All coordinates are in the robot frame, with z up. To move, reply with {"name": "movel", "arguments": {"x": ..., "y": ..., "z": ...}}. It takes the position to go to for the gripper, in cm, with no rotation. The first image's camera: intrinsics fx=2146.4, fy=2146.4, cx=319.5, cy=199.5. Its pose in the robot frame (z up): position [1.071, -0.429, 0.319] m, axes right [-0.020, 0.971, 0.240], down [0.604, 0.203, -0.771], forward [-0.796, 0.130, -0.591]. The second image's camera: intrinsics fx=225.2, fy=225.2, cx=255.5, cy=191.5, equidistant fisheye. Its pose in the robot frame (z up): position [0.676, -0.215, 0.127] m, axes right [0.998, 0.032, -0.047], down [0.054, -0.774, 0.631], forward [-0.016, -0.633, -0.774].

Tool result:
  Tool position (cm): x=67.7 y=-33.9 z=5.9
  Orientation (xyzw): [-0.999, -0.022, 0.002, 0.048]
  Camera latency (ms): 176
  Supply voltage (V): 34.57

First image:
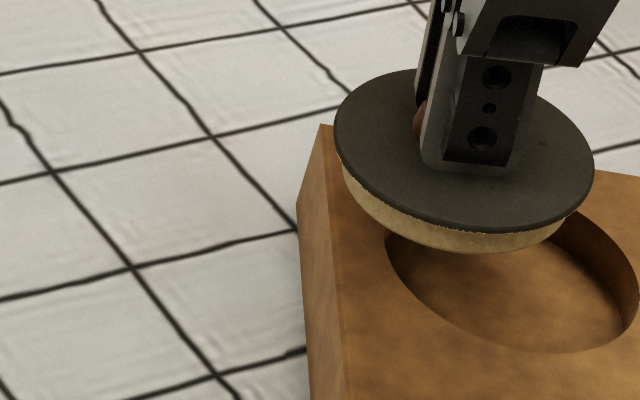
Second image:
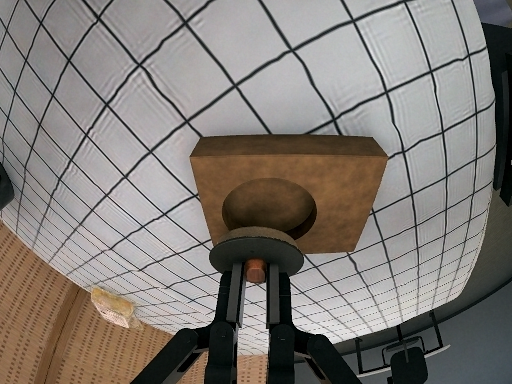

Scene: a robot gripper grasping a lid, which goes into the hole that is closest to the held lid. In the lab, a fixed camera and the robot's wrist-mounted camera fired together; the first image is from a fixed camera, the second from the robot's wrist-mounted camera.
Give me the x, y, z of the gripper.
x=67.7 y=-33.9 z=5.9
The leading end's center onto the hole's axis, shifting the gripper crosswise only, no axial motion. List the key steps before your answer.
Now at x=67.7 y=-33.9 z=5.9
Move by x=0.7 y=1.7 z=0.0
x: 67.7 + 0.7 = 68.4
y: -33.9 + 1.7 = -32.2
z: 5.9 + 0.0 = 5.9
Final answer: {"name": "movel", "arguments": {"x": 68.4, "y": -32.2, "z": 5.9}}
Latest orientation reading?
[-0.999, -0.022, 0.002, 0.048]
